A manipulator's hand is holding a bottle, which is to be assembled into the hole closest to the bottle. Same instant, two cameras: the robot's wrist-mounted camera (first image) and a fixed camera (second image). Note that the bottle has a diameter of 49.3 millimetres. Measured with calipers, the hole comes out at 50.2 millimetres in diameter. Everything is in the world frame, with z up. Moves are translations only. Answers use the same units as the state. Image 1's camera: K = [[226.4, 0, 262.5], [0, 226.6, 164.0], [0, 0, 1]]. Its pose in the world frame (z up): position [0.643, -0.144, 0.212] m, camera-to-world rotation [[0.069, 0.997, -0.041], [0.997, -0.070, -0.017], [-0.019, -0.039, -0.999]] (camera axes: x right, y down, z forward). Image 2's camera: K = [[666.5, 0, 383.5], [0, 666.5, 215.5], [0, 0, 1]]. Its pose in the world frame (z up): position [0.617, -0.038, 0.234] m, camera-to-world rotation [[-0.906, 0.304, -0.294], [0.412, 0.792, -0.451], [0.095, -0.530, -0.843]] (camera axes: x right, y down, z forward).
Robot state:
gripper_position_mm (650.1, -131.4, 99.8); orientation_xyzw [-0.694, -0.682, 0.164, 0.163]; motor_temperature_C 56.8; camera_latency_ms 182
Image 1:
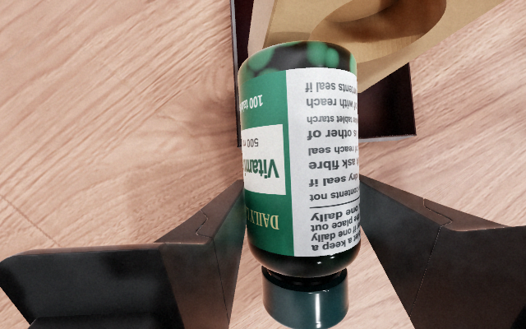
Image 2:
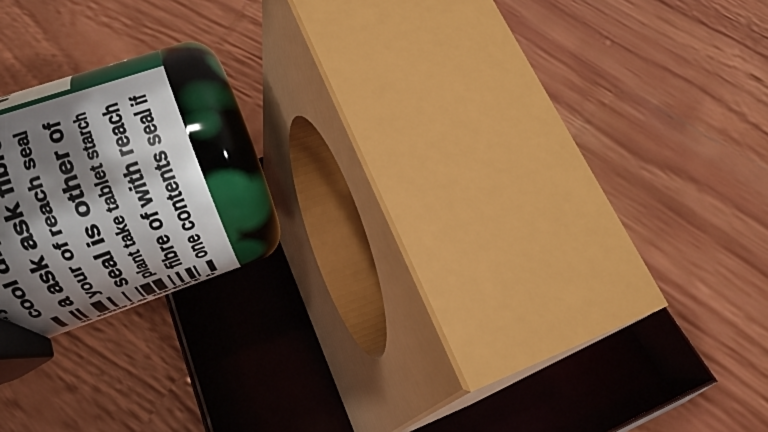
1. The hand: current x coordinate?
650.1
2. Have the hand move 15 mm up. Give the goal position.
(650.1, -131.4, 114.8)
